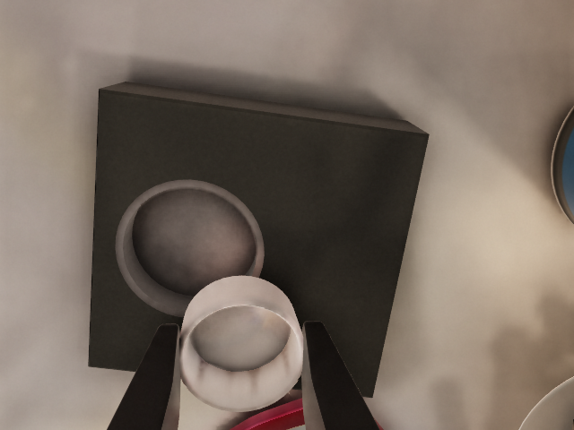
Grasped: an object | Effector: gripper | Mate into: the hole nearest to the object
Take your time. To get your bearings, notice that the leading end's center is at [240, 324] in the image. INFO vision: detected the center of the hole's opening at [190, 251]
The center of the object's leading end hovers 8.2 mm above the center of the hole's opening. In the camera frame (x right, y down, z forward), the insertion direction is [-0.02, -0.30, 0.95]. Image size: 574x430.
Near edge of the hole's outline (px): [204, 189]
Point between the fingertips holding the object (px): [236, 332]
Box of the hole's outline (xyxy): [122, 187, 256, 311]
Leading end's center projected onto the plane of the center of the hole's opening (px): [242, 309]
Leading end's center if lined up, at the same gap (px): [184, 264]

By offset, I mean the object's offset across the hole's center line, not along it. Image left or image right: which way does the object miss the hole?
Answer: Image right

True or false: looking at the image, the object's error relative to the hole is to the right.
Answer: True

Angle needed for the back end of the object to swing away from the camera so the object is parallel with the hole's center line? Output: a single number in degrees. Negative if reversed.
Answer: 0

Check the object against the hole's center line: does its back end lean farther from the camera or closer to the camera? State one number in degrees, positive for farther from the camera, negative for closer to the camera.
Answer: 0

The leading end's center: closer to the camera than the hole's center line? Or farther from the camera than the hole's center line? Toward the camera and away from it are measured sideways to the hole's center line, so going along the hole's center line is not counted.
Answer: Farther

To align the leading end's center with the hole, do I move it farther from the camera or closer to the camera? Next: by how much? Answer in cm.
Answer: 1.21 cm closer

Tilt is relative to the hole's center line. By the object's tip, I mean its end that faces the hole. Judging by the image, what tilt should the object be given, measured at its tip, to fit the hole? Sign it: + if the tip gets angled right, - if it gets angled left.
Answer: 6°
